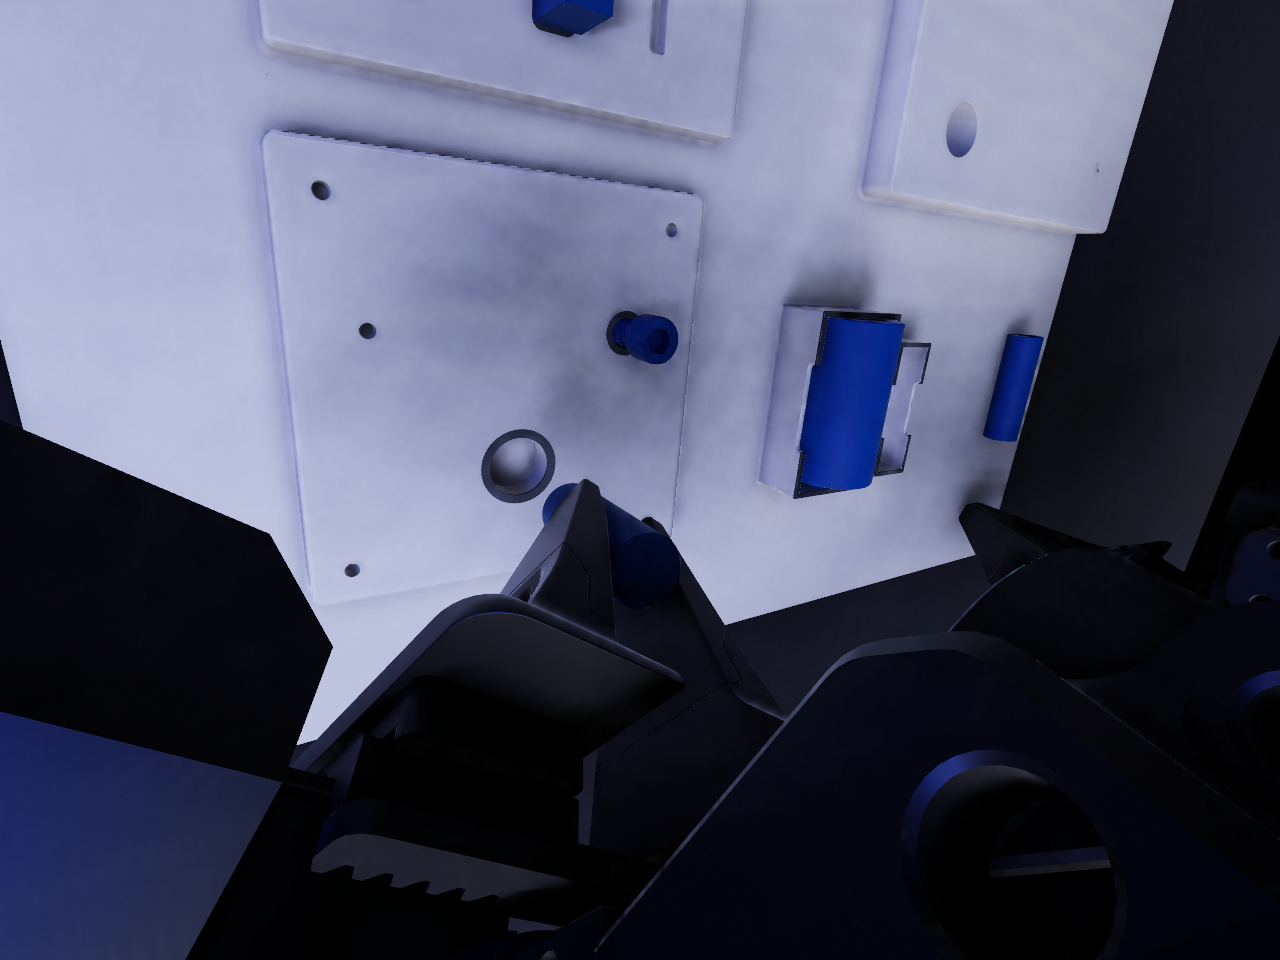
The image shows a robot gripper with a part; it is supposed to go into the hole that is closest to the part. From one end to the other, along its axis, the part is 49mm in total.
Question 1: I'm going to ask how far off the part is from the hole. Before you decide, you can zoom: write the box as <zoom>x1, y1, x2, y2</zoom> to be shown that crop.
<zoom>360, 350, 680, 670</zoom>
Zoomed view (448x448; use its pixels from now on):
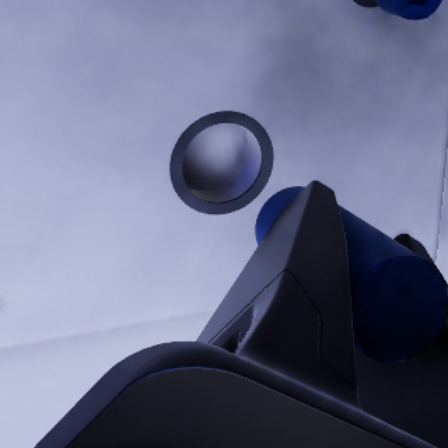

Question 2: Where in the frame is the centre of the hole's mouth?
[223, 163]

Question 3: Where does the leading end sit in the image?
[295, 226]

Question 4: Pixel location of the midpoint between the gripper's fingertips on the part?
[339, 226]

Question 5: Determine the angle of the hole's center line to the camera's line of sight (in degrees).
27.1°

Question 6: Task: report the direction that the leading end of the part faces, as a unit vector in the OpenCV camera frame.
[-0.41, -0.20, 0.89]

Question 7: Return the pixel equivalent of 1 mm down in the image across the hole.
4.6

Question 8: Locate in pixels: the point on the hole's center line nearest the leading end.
[258, 193]

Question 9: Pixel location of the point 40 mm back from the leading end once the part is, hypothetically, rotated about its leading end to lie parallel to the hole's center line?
[401, 317]

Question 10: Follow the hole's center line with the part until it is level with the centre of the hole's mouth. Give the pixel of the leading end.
[257, 194]

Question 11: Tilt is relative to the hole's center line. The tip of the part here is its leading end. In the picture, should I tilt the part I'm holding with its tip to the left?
Yes

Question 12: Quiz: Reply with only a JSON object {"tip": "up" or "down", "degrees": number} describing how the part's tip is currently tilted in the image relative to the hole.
{"tip": "down", "degrees": 8.0}

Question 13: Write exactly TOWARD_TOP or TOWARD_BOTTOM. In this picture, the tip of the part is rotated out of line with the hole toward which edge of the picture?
TOWARD_BOTTOM

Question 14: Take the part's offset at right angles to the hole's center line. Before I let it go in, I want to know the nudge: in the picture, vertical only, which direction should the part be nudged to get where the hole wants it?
Up
